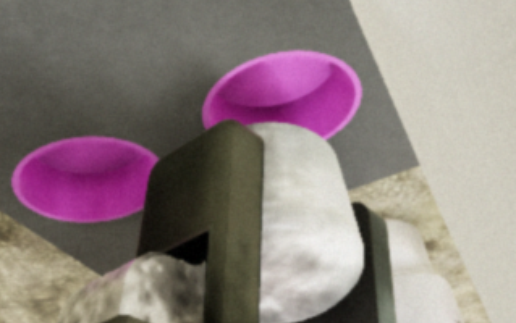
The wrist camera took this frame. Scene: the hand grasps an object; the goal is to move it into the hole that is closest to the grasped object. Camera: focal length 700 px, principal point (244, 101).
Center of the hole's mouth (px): (282, 107)
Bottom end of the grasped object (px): (262, 181)
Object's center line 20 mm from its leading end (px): (278, 270)
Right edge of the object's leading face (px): (338, 165)
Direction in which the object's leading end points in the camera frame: [-0.11, -0.63, 0.77]
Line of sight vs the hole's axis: 52°
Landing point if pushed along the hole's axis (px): (245, 98)
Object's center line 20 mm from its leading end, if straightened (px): (281, 281)
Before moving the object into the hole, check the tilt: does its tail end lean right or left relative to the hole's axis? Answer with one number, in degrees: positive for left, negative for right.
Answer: 0
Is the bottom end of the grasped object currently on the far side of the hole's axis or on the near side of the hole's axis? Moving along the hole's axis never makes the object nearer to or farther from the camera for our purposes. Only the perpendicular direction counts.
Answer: Near side
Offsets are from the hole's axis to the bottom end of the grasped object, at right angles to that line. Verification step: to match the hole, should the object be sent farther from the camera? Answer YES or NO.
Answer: YES
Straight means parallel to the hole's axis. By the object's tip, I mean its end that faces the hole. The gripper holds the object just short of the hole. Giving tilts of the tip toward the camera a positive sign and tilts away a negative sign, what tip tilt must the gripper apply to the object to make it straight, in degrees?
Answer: +11°
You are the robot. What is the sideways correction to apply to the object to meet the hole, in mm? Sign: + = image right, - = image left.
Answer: +7 mm
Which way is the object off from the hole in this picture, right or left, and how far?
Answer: Left, 7 mm
